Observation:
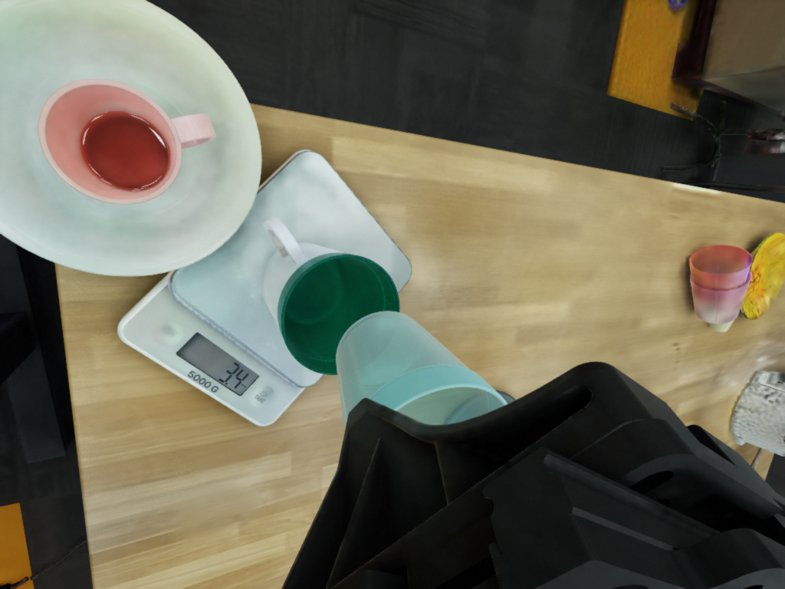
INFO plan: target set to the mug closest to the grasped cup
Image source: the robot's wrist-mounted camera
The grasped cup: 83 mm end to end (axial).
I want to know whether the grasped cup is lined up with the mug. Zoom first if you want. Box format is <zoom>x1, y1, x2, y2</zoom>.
<zoom>230, 130, 530, 430</zoom>
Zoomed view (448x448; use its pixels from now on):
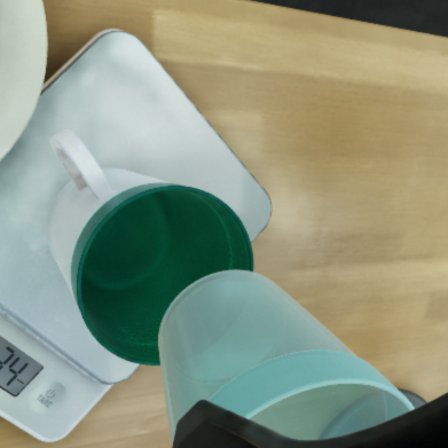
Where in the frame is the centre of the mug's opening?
(172, 278)
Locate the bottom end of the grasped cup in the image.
(224, 328)
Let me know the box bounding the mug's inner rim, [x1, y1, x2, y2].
[81, 189, 250, 361]
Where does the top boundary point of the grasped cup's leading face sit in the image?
(228, 268)
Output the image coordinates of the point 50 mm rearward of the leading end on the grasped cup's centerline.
(268, 409)
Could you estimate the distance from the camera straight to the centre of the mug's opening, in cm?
23.2 cm
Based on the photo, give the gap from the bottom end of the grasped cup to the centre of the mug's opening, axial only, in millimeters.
10.5 mm
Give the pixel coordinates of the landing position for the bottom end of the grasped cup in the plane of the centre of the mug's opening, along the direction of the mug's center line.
(214, 319)
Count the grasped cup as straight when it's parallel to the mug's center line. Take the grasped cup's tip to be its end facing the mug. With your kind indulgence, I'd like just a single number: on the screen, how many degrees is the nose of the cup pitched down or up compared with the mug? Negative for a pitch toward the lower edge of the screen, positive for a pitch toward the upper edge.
+11°
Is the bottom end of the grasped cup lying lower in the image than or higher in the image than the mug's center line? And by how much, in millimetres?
Lower, 20.9 mm
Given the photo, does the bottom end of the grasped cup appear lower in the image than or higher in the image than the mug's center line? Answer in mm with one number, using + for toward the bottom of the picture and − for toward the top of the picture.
20.9
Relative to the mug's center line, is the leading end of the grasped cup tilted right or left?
Right
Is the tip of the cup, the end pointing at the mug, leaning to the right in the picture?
Yes
